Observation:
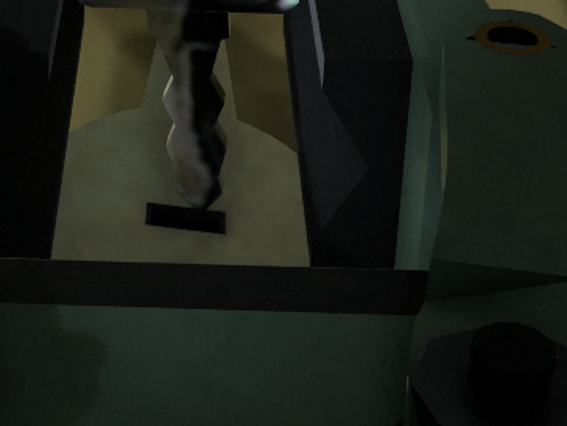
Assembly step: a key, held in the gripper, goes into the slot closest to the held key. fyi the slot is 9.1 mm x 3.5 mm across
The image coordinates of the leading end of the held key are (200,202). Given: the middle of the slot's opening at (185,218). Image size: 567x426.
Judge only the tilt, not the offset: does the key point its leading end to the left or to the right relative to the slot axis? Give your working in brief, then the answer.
Leading end at (200,202)
30 mm back along its center line: (189,30)
If it were straight, that would be at (237,27)
The difference has a component of 46.3 px to the left
At about 8.44 px/mm, that's 46.3 / 8.44 = 5.5 mm
Its tail end leans asin(5.5 / 30) = 11° that way, so its leading end points to the right
Answer: Right

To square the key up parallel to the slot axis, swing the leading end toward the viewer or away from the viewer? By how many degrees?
Toward, 3 deg
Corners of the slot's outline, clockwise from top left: (151,204), (220,212), (220,232), (150,224)
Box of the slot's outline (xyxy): [150, 204, 220, 232]
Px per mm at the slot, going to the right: 7.6
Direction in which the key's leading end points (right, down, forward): [0.07, 0.78, 0.62]
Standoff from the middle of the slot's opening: 3.1 mm
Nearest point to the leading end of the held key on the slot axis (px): (189,201)
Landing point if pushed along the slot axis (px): (197,219)
